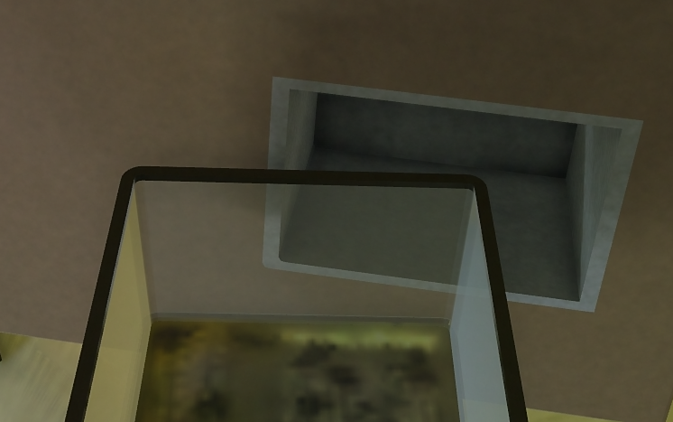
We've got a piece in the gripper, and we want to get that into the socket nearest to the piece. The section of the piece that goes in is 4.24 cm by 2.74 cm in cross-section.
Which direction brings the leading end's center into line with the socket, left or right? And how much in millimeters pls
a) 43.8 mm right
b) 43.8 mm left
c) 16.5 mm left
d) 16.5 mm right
d
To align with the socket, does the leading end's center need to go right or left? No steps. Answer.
right
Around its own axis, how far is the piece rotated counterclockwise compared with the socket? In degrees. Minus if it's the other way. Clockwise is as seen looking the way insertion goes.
1
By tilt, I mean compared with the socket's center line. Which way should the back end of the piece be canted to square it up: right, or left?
It should be canted left.
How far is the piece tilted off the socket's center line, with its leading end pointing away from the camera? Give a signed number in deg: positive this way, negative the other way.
-9
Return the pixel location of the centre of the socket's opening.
(438, 199)
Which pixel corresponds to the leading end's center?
(300, 248)
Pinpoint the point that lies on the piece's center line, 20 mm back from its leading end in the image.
(296, 381)
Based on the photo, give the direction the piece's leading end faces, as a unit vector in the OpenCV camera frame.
[-0.01, -0.65, 0.76]
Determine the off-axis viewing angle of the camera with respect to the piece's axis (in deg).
47°
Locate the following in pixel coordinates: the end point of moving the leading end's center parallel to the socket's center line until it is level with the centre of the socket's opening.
(317, 188)
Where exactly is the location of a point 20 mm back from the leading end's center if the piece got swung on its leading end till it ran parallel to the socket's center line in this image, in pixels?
(269, 358)
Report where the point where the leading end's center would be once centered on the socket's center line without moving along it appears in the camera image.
(433, 261)
